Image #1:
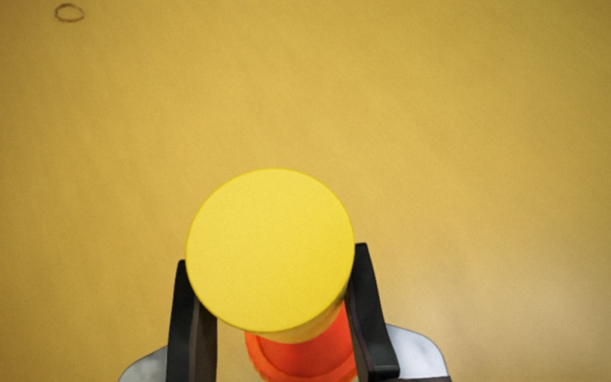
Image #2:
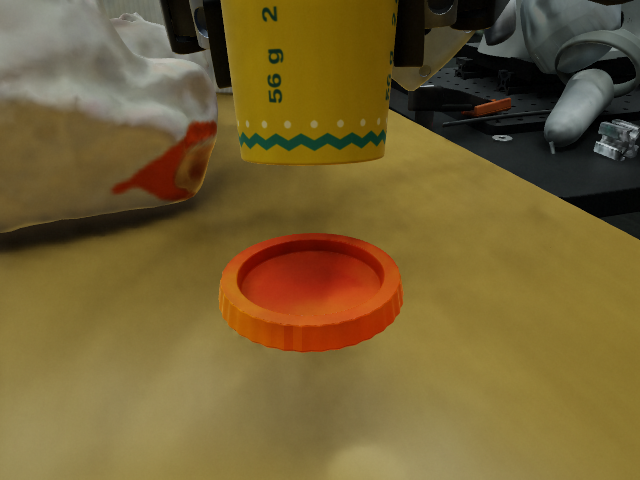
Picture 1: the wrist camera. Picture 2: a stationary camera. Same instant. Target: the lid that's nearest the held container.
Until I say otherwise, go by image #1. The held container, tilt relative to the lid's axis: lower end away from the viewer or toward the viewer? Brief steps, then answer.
Lower end at [291, 289]
30 mm back along its center line: [279, 265]
If it were straight, that would be at [276, 244]
The difference has a component of 19.9 px toward the viewer
At about 3.12 px/mm, that's 19.9 / 3.12 = 6.4 mm
Its top leans asin(6.4 / 30) = 12° that way, so its lower end points away from the viewer
Answer: away

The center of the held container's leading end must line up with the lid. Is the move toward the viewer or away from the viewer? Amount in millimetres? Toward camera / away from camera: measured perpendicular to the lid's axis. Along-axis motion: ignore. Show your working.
Image #1: lower end at [291, 289], lid at [307, 323]
Image #2: lower end at [313, 157], lid at [310, 272]
Let g be the gap along the axis, d the offset away from image #1's camera, and s the offset to the right in image #1
s ≈ -1.5 mm
In image #1 it looks 11.8 mm out along the axis: 0.38 g + 0.92 d + 0.01 s = 11.8
In image #2 it looks 27.9 mm out along the axis: 0.86 g - 0.51 d - 0.06 s = 27.9
Solving: g = 32.1 mm, d = -0.4 mm
Answer: away, 0.4 mm
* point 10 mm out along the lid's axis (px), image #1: [303, 313]
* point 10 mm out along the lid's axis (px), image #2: [309, 239]
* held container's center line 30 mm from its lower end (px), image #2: [310, 25]
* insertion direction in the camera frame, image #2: [0.02, 0.89, 0.46]
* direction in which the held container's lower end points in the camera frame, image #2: [0.02, 0.97, 0.26]
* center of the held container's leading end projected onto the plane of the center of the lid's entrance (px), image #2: [316, 270]
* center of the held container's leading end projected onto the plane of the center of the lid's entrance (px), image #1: [303, 326]

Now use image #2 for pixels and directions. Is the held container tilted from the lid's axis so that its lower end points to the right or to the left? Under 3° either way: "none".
none

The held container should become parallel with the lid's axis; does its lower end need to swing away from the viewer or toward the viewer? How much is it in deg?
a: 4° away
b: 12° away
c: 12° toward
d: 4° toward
b

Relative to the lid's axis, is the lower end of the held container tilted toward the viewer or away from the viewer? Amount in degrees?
toward, 12°
